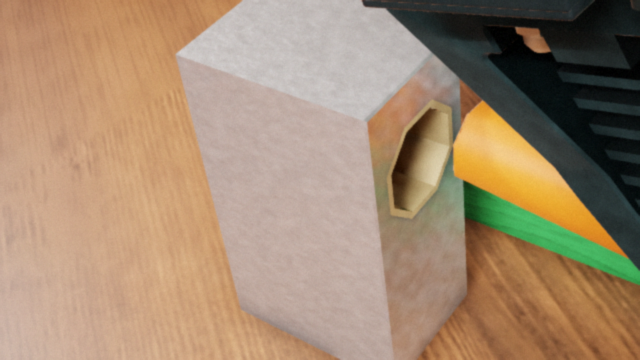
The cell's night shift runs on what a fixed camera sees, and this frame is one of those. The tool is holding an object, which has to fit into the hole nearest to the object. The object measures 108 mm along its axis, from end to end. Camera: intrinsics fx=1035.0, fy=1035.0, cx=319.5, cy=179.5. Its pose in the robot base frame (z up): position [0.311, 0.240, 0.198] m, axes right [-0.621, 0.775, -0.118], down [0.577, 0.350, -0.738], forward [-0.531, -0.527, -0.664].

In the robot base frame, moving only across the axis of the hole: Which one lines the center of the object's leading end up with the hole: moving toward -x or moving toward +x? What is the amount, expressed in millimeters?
+x, 9 mm
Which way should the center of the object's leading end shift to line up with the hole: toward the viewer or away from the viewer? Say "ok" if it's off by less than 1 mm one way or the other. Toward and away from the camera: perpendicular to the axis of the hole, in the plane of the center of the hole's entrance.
Toward
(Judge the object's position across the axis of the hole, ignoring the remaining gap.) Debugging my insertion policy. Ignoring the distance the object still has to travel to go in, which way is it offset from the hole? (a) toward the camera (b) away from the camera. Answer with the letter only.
b
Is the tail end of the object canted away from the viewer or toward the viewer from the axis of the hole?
Toward
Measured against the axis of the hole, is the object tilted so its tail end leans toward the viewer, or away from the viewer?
Toward
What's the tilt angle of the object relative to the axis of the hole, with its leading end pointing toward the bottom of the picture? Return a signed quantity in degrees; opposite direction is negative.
-5
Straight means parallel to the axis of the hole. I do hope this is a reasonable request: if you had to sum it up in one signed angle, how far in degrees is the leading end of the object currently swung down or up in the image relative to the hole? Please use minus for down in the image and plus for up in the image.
+5°
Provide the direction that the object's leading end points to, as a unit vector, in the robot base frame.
[-0.05, -1.00, 0.02]
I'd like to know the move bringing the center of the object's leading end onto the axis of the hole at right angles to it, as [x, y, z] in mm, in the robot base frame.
[9.3, 0.5, -2.6]
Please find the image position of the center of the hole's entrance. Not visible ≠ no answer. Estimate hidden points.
[421, 160]
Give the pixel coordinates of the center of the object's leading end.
[476, 136]
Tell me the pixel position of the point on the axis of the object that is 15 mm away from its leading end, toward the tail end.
[539, 164]
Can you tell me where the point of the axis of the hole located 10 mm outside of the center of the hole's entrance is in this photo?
[464, 176]
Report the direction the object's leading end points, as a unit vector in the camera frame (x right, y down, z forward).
[-0.75, -0.39, 0.54]
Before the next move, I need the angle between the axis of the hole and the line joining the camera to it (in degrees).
65°
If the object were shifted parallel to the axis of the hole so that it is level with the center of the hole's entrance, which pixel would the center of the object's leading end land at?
[444, 125]
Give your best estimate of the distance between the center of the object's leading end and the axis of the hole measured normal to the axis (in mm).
10 mm
